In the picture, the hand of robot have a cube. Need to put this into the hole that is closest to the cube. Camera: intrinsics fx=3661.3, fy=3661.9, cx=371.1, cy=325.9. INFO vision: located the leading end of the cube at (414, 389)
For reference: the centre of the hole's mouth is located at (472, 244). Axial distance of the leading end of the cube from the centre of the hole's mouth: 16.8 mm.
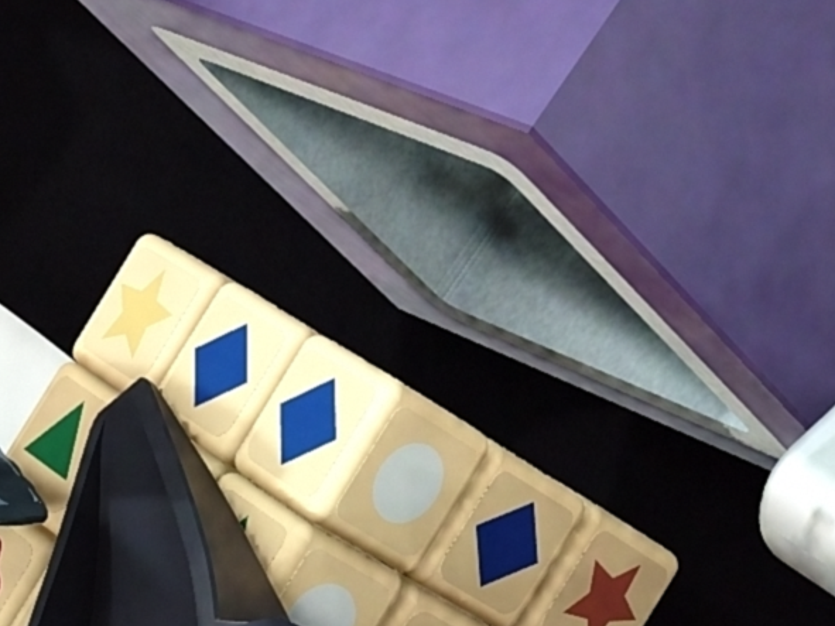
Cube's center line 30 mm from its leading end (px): (289, 593)
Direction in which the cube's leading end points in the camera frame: [0.52, -0.85, 0.01]
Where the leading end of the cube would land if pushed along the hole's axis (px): (488, 281)
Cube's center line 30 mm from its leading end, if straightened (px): (279, 586)
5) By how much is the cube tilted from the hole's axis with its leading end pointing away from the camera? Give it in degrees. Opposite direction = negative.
-9
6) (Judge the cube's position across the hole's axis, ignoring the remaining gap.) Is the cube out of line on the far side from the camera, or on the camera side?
On the far side from the camera, 12.9 mm.
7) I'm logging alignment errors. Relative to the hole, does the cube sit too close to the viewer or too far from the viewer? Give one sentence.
It sits too far from the viewer.
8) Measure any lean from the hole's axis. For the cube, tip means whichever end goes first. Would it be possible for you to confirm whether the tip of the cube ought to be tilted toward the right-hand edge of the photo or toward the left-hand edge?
It ought to be tilted toward the right-hand edge.
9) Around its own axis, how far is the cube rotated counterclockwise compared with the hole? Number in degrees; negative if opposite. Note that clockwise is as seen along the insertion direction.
2
